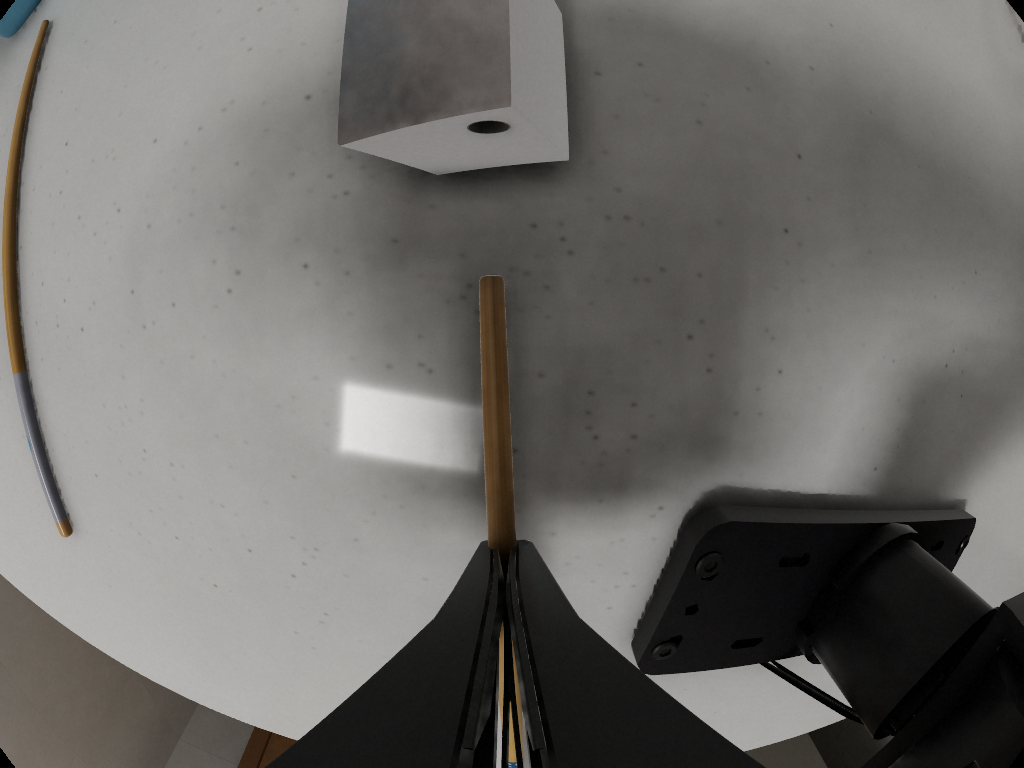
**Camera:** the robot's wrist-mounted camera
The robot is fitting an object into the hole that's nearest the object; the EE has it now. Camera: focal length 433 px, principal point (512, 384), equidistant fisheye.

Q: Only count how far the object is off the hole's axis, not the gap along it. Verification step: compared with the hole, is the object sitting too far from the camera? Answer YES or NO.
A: YES

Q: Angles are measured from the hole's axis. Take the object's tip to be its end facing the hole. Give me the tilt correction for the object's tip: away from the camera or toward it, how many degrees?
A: Away from the camera, 2°

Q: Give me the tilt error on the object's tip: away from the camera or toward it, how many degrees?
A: Toward the camera, 2°
